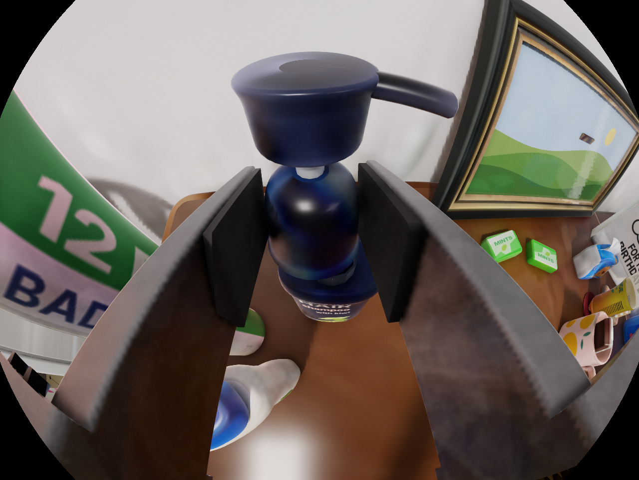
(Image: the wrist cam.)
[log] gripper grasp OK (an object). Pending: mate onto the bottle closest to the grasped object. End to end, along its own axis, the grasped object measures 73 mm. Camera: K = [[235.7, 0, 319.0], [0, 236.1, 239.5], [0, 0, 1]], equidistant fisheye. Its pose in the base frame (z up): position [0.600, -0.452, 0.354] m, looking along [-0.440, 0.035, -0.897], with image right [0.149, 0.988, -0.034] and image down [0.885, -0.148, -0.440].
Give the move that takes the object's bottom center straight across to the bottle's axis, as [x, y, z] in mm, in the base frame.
[-6.6, 10.1, 0.0]
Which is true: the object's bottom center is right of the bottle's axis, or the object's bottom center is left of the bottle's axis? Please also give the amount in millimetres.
Left, 9.2 mm
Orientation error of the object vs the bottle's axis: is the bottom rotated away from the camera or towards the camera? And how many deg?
Towards, 5°
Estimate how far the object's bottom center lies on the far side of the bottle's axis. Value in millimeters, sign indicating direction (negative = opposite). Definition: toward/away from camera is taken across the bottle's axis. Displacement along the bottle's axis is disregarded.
-7.8
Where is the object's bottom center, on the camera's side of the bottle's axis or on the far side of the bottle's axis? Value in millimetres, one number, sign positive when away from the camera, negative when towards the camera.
-7.8
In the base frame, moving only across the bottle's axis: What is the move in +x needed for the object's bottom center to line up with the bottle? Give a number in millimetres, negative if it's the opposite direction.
-6.6
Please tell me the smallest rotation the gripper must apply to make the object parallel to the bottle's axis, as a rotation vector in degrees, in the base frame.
[2, 5, 0]
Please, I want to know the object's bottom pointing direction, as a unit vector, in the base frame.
[0.09, -0.04, -1.00]
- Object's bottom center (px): [313, 236]
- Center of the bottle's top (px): [332, 253]
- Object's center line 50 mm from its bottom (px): [308, 141]
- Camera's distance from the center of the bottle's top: 14.3 cm
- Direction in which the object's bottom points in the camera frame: [0.01, 0.52, 0.85]
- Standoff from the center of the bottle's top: 38.4 mm
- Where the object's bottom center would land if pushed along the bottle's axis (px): [317, 265]
